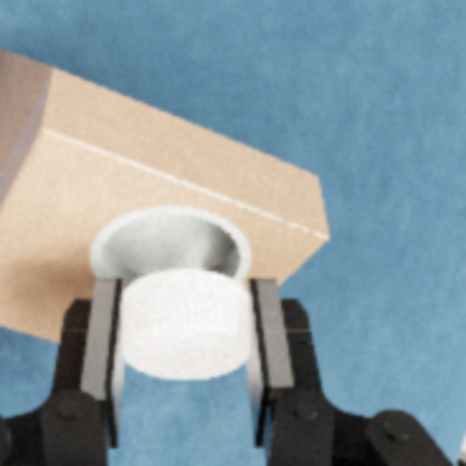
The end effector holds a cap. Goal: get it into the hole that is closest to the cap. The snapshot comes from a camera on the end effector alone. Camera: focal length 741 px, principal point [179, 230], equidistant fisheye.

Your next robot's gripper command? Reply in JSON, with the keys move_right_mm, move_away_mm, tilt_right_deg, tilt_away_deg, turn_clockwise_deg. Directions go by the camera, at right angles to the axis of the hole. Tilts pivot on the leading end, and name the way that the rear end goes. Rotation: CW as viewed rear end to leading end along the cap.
{"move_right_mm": -3.8, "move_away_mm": 3.4, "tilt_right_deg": 1, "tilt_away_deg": -7, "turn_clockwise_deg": 0}
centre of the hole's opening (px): [170, 261]
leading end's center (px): [185, 302]
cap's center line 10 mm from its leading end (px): [185, 338]
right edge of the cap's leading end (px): [249, 302]
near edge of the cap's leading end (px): [185, 268]
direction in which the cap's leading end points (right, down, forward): [0.01, -0.82, 0.57]
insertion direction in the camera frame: [-0.01, -0.75, 0.67]
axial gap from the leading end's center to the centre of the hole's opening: 15.8 mm
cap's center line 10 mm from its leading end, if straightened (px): [186, 335]
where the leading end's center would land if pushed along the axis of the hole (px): [184, 253]
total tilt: 7.2°
